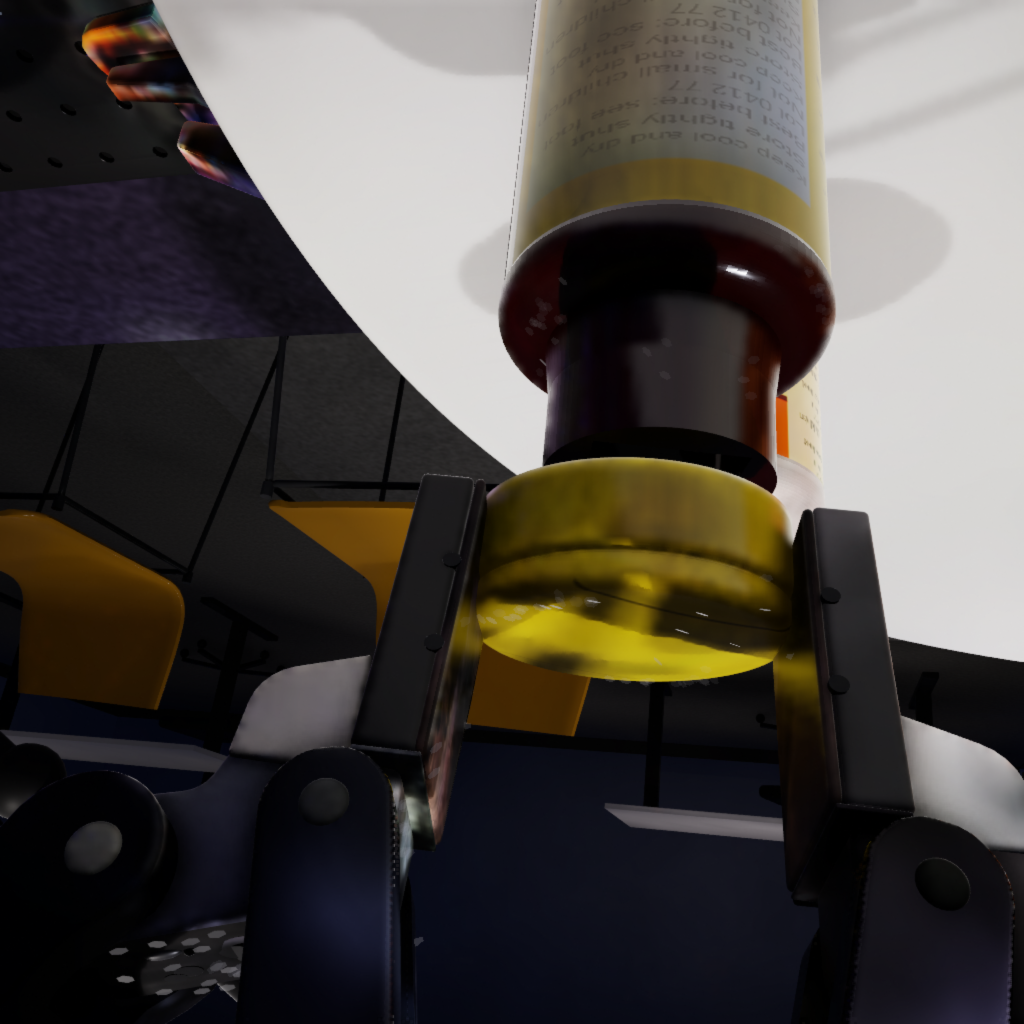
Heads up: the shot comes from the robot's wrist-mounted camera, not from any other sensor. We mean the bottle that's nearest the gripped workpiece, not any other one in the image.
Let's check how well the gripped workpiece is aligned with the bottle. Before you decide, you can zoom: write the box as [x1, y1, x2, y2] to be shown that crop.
[350, 320, 860, 830]
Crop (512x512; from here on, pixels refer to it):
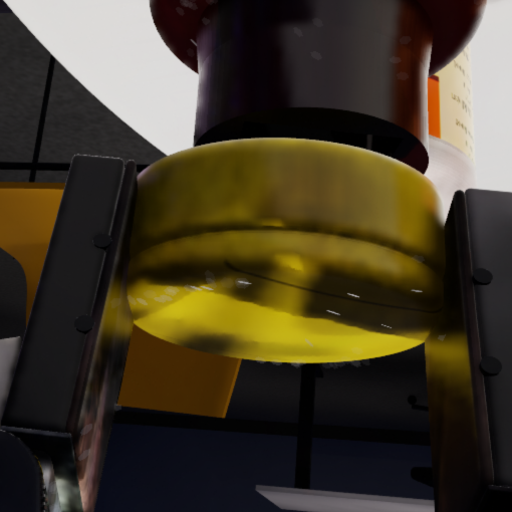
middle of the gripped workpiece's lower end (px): (282, 210)
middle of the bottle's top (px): (308, 163)
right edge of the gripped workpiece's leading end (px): (442, 216)
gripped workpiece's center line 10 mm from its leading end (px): (280, 284)
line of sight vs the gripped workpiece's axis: 66.3°
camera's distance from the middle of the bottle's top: 13.7 cm
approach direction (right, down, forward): [0.09, -0.92, 0.39]
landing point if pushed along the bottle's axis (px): (286, 135)

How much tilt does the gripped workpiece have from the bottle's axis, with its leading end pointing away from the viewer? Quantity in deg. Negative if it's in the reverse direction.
1.1

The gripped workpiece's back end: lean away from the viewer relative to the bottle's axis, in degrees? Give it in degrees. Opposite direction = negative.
-1.1

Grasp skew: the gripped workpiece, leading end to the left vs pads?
yes

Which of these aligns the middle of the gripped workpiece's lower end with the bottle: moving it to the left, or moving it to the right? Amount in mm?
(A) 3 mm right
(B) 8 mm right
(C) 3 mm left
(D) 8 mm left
A

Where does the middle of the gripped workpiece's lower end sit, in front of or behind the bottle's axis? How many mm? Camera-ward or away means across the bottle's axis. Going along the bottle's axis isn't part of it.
8 mm in front

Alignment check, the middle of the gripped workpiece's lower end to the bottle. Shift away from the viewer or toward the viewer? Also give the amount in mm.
8 mm away
